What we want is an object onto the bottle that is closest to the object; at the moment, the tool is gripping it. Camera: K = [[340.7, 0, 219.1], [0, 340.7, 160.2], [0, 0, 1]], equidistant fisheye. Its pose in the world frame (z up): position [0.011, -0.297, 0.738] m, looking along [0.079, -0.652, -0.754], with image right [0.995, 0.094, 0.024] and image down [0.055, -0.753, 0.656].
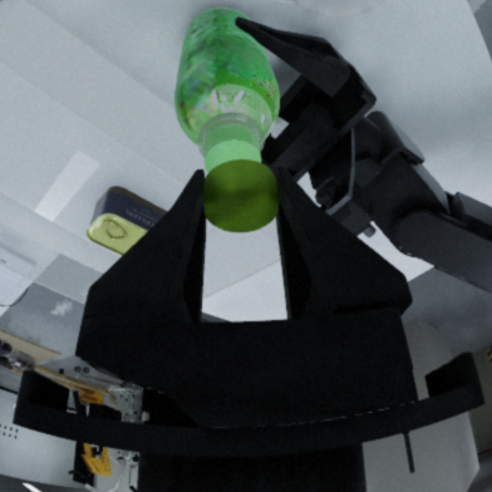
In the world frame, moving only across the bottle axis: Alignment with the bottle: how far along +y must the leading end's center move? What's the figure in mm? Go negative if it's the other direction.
-1

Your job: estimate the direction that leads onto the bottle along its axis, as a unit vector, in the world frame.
[0.00, 0.00, -1.00]

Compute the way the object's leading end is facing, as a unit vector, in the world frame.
[0.01, 0.02, -1.00]

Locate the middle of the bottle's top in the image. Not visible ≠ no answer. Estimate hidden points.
(232, 162)

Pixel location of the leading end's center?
(240, 186)

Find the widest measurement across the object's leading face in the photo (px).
73 px

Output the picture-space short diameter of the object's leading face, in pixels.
50 px

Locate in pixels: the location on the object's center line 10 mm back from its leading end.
(241, 204)

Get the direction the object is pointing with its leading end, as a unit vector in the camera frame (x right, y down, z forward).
[-0.01, -0.67, 0.74]

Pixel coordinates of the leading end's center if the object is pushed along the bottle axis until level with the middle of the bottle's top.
(237, 161)

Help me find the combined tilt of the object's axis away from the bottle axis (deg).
2°
